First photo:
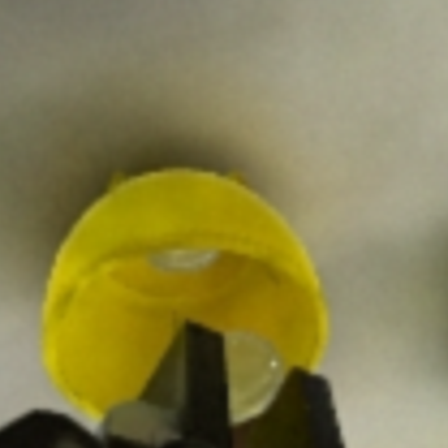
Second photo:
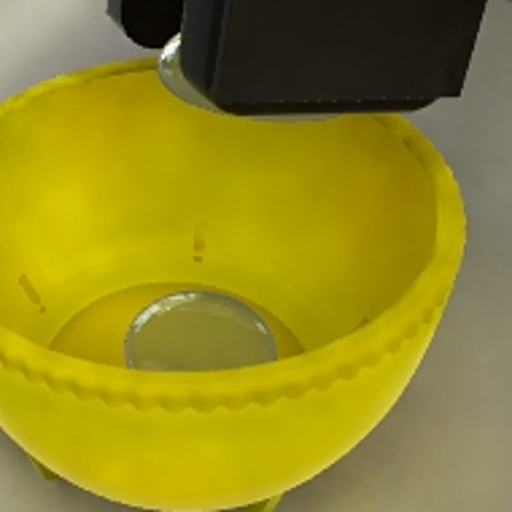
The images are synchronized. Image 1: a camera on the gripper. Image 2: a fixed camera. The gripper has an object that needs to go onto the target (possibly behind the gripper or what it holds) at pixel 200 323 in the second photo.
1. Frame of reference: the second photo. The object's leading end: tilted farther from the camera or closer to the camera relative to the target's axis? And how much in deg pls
13° closer

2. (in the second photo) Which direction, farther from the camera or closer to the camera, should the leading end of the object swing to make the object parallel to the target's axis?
Farther

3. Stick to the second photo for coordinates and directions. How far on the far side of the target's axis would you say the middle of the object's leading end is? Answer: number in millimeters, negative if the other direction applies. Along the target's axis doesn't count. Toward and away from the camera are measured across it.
-3.3

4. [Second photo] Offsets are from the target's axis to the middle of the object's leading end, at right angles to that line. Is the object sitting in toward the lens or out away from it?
in

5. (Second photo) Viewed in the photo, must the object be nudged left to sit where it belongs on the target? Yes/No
Yes

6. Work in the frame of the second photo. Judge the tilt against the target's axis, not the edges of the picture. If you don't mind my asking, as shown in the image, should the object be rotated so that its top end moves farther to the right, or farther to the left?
Its top end should move 7° farther to the left.

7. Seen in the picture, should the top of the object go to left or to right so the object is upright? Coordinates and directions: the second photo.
left
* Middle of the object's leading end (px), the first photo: [232, 370]
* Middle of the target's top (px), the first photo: [184, 251]
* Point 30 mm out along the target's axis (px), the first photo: [197, 351]
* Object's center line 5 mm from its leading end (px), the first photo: [234, 385]
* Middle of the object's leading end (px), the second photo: [258, 96]
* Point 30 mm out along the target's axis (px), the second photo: [205, 129]
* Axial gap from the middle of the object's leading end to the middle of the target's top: 36.2 mm
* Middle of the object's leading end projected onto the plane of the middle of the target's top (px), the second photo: [240, 345]
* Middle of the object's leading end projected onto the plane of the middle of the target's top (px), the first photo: [212, 247]
